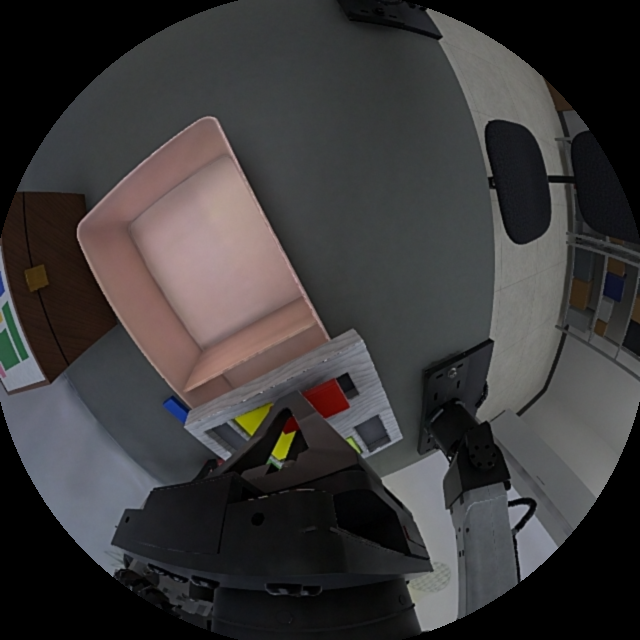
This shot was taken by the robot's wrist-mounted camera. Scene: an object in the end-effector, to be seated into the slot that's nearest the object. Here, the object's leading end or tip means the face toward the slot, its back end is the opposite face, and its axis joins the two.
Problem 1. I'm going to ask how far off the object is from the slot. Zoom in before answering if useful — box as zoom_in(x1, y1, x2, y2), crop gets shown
zoom_in(220, 310, 390, 480)
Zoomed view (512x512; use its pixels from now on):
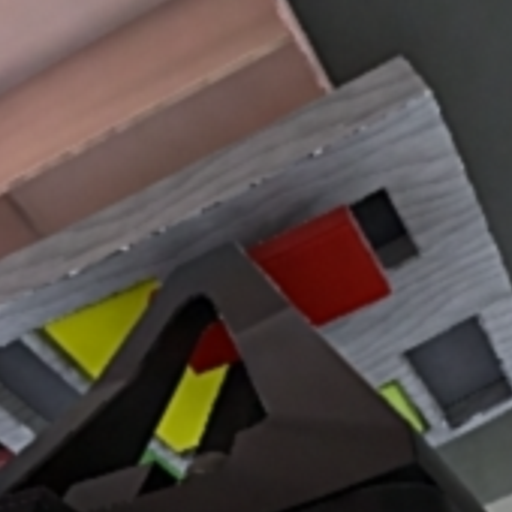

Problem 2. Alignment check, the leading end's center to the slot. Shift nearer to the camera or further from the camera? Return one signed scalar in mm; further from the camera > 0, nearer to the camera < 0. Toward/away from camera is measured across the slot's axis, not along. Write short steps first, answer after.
Leading end at x=267, y=284, slot at x=305, y=273
Gap along the axis ≈ 5.2 mm
Pushed straight in, it lands at x=262, y=267
Its miss has a component of 17.1 px nearer to the camera
Scale that way ≈ 3.53 px/mm
Offset = 17.1 / 3.53 = 4.8 mm
Answer: 4.8

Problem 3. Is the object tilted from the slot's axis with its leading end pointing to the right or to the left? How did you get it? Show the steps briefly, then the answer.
Leading end at x=267, y=284
10 mm back along its center line: x=268, y=315
If it were straight, that would be at x=275, y=320
The difference has a component of 5.8 px to the left
At about 5.45 px/mm, that's 5.8 / 5.45 = 1.1 mm
Its back end leans asin(1.1 / 10) = 6° that way, so its leading end points to the right
Answer: Right

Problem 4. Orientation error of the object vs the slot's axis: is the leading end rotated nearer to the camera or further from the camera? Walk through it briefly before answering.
Leading end at x=267, y=284
10 mm back along its center line: x=268, y=315
If it were straight, that would be at x=275, y=320
The difference has a component of 5.5 px nearer to the camera
At about 3.65 px/mm, that's 5.5 / 3.65 = 1.5 mm
Its back end leans asin(1.5 / 10) = 9° that way, so its leading end points further from the camera
Answer: Further

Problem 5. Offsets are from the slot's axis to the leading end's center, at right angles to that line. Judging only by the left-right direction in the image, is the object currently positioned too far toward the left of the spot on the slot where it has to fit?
Yes

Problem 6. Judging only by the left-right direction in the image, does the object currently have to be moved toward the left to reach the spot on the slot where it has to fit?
No

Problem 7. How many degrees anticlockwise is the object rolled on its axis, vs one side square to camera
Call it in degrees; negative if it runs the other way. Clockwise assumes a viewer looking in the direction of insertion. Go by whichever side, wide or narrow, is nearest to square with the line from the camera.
27

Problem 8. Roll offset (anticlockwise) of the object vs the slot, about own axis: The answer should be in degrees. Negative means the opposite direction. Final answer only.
1

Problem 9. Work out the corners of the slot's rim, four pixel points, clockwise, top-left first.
x=181, y=288, x=386, y=186, x=422, y=255, x=234, y=347

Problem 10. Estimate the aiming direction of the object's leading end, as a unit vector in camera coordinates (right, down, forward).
[-0.07, -0.26, 0.96]

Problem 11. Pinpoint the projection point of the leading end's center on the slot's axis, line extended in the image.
x=310, y=290

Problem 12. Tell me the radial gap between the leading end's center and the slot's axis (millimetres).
9.3
